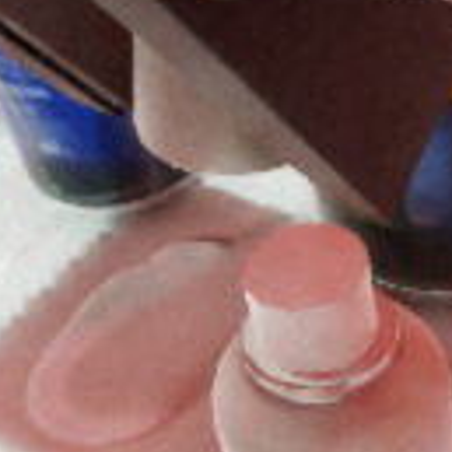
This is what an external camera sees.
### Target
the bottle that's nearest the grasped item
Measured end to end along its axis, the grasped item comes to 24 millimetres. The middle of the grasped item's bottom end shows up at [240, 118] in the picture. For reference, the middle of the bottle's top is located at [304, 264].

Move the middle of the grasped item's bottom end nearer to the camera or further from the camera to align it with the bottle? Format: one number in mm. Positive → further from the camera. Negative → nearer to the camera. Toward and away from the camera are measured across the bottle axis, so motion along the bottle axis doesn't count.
4.5
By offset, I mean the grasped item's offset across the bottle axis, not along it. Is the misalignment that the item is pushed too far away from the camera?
No
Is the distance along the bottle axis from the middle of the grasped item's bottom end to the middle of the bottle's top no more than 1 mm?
No
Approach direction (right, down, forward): [0.15, 0.65, 0.75]
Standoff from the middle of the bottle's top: 24.2 mm
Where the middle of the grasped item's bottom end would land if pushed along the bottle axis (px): [283, 297]
